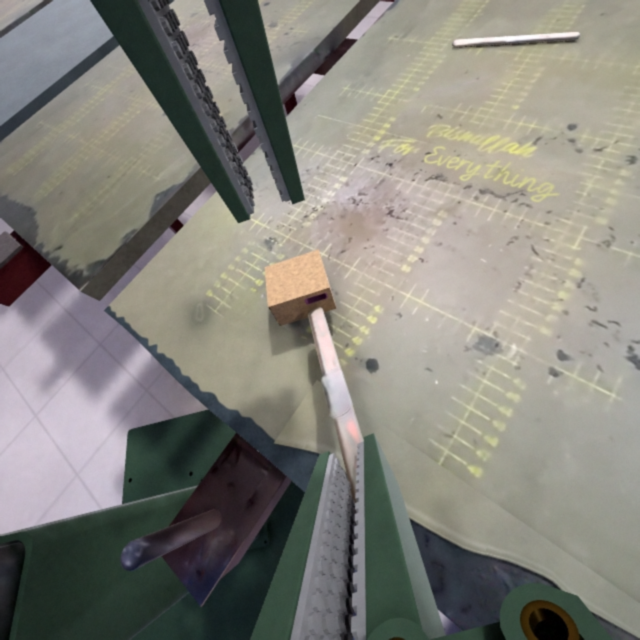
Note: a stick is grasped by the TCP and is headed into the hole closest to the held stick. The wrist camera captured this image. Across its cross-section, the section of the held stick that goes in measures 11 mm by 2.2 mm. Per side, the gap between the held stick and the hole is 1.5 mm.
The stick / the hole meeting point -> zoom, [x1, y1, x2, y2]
[270, 260, 370, 360]
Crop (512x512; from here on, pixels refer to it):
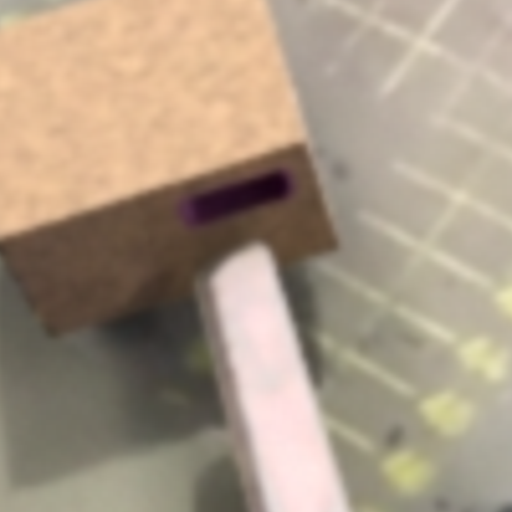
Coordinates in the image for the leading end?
[228, 255]
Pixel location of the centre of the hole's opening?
[236, 198]
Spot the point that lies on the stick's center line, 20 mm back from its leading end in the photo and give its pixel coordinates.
[257, 359]
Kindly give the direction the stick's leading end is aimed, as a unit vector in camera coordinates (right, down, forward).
[-0.19, -0.67, 0.72]
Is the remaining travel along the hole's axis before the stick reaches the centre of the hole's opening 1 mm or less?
no
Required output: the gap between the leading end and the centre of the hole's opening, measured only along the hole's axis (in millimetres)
5 mm
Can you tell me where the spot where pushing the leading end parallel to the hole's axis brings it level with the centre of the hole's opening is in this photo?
[222, 227]
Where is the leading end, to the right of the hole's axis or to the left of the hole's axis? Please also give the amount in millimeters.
left, 3 mm
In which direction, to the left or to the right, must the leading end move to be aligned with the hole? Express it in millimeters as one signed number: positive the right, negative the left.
3
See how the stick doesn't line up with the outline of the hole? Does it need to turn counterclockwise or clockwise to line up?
clockwise
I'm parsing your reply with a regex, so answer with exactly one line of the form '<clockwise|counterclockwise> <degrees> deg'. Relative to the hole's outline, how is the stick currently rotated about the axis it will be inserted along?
counterclockwise 14 deg
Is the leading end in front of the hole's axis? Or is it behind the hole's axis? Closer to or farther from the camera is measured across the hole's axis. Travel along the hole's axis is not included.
behind
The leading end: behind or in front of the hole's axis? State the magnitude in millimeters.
behind, 5 mm
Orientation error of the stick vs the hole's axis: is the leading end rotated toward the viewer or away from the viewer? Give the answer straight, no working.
away
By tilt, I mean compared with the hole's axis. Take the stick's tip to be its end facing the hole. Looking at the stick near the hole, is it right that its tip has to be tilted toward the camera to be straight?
Yes
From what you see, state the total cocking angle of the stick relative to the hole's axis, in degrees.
6°
